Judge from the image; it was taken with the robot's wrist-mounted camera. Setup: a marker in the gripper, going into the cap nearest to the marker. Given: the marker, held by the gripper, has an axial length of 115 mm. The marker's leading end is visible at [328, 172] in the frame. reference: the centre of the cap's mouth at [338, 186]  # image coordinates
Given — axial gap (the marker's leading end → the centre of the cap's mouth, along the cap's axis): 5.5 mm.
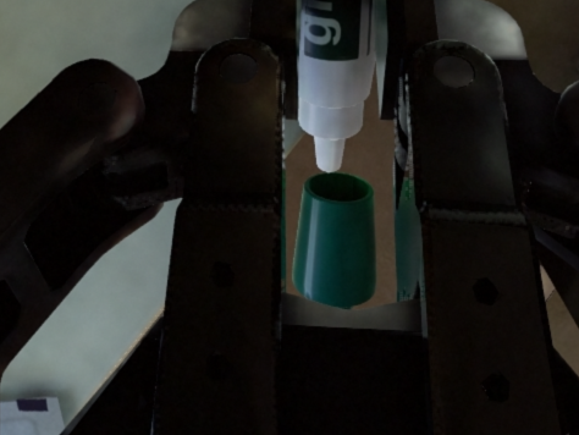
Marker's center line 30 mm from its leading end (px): [333, 44]
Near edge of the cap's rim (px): [338, 201]
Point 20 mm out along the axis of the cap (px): [343, 99]
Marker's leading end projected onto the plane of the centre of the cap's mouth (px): [327, 196]
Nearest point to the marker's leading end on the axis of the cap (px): [339, 163]
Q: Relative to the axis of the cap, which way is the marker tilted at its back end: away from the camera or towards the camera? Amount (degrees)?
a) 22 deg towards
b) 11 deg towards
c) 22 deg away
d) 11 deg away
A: b
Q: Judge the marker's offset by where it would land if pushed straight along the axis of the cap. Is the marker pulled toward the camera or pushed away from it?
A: pulled
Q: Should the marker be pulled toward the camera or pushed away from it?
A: pushed
